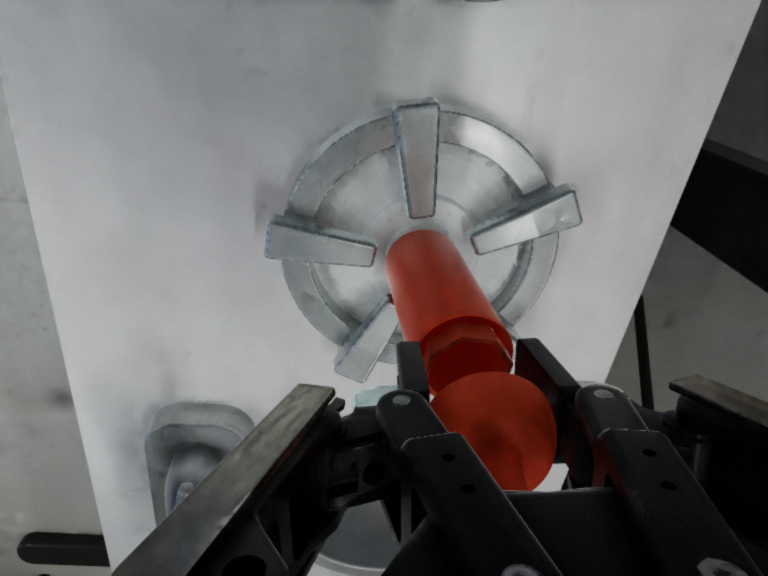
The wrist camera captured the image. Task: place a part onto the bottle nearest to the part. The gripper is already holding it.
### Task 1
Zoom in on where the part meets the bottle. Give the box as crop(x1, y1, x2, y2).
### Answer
crop(350, 216, 710, 576)
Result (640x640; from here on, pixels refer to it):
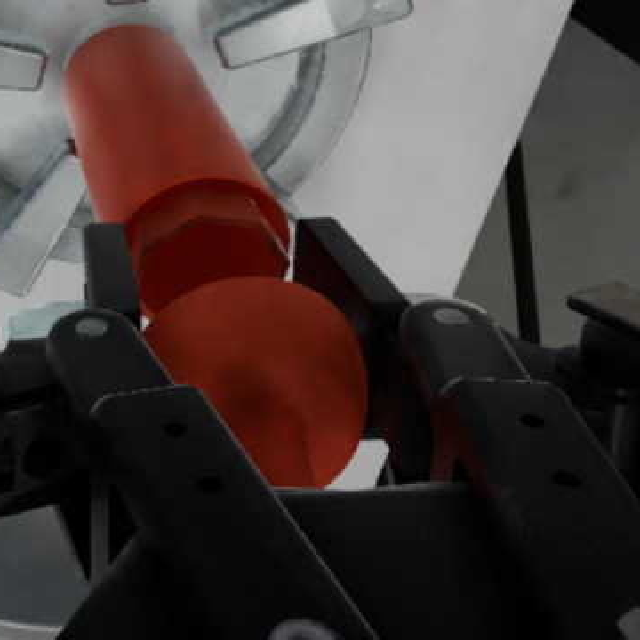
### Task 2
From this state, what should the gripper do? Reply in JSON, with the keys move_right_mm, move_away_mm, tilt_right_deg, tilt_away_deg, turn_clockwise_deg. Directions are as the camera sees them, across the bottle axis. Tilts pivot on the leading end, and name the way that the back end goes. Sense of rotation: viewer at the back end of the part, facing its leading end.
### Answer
{"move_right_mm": 0.0, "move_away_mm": 6.3, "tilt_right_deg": 0, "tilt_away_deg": 8, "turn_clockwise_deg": 0}
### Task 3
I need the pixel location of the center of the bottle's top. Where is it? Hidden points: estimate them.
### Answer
[210, 280]
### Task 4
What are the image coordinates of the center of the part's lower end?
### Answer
[241, 377]
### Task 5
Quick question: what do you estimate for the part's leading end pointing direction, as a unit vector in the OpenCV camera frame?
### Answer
[-0.03, -0.38, 0.92]
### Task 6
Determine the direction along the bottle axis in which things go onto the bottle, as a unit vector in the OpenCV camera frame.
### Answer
[-0.07, -0.49, 0.87]
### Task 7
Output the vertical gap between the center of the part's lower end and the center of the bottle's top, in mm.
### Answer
30.1 mm
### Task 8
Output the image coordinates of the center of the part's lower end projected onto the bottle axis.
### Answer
[251, 405]
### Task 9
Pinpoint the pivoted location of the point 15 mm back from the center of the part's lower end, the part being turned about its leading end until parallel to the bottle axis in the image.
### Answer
[268, 457]
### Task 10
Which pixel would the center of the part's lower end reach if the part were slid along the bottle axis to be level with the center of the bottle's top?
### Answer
[201, 254]
